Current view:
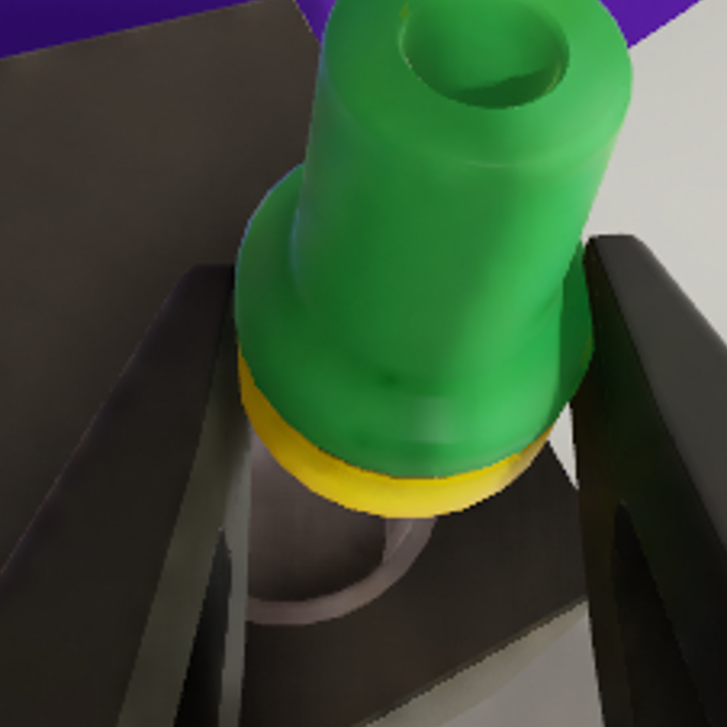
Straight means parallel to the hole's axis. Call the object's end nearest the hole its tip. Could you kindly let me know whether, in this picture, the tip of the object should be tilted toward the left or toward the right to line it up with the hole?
The tip should be tilted toward the left.

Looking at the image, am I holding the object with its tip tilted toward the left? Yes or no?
No

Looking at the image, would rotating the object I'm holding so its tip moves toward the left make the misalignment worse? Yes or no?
No

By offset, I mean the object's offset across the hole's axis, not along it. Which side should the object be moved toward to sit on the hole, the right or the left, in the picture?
left

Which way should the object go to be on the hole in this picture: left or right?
left

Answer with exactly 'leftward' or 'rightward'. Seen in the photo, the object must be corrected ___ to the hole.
leftward
